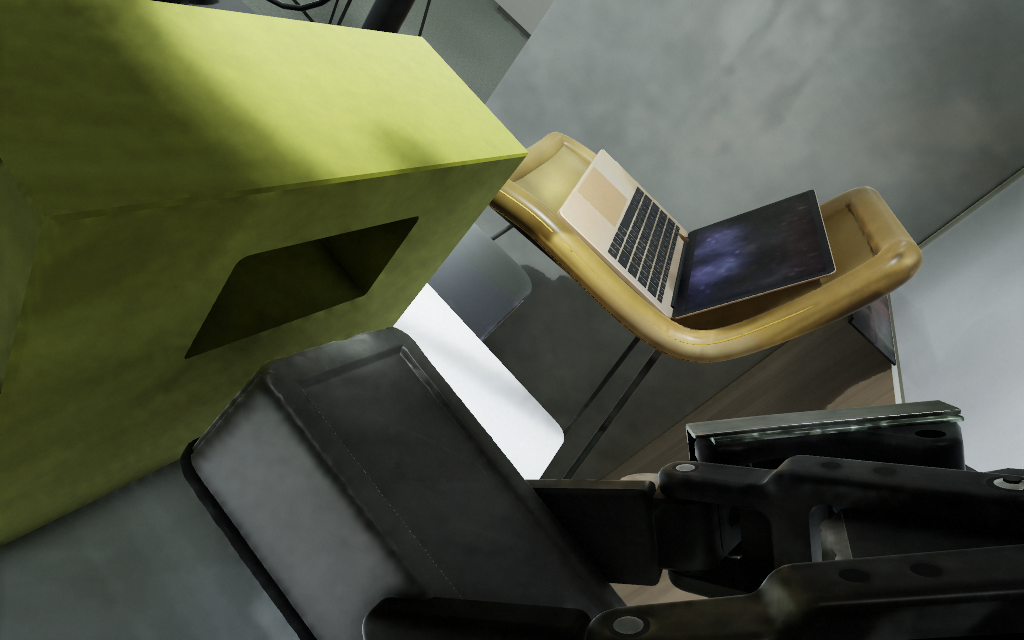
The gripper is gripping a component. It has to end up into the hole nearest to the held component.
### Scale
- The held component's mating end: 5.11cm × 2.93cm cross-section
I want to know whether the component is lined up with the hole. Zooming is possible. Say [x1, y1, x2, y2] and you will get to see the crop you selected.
[100, 70, 670, 640]
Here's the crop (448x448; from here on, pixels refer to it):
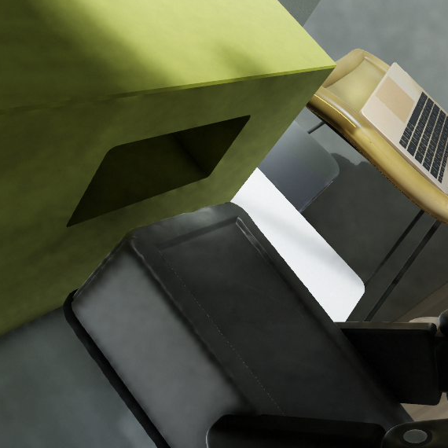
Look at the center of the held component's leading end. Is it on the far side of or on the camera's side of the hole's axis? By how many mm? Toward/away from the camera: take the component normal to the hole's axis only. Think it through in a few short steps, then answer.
Leading end at [153, 241], hole at [168, 165]
Gap along the axis ≈ 12.5 mm
Pushed straight in, it lands at [126, 207]
Its miss has a component of 10.1 px away from the camera
Scale that way ≈ 1.35 px/mm
Offset = 10.1 / 1.35 = 7.5 mm
Answer: far side, 7.5 mm
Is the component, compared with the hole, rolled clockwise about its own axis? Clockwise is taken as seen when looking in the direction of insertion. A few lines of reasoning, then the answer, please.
Across its leading end, its midline runs from [126, 271] to [183, 208]
Matched to the hole, that would run from [133, 268] to [175, 211]
So it's rolled about 12° clockwise
Answer: yes
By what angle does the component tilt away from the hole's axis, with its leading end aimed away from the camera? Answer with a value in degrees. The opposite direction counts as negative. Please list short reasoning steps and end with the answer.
If it were straight, the component would be seen about 74° from end-on
It's seen about 75° from end-on
Its tail end leans 75 - 74 = 1° away from the camera, so its leading end points towards the camera
Answer: -1
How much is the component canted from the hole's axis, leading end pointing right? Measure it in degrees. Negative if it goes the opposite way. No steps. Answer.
+1
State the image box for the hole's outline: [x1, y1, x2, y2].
[64, 113, 253, 228]
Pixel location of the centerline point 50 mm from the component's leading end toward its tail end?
[266, 387]
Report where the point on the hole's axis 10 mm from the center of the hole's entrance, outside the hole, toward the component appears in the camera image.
[190, 192]
